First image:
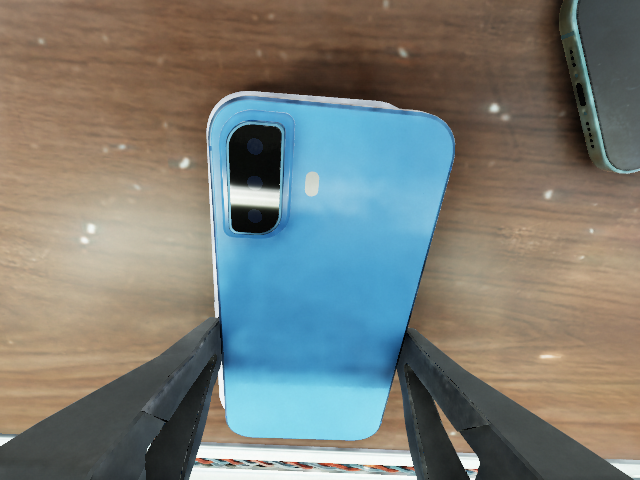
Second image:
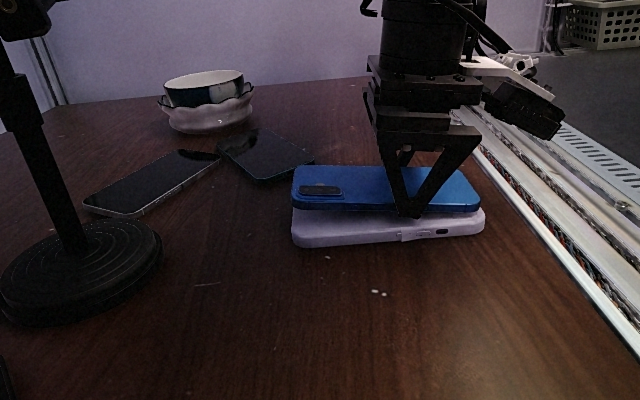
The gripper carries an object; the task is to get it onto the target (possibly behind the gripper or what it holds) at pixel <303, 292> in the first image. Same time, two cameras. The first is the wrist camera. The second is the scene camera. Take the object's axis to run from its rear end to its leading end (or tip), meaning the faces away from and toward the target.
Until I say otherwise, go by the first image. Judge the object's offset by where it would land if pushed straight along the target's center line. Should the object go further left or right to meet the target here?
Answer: left
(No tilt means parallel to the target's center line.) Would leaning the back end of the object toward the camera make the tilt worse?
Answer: No
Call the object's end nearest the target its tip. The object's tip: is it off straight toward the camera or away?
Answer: Toward, by 6°.
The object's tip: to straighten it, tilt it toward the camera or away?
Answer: Away, by 6°.
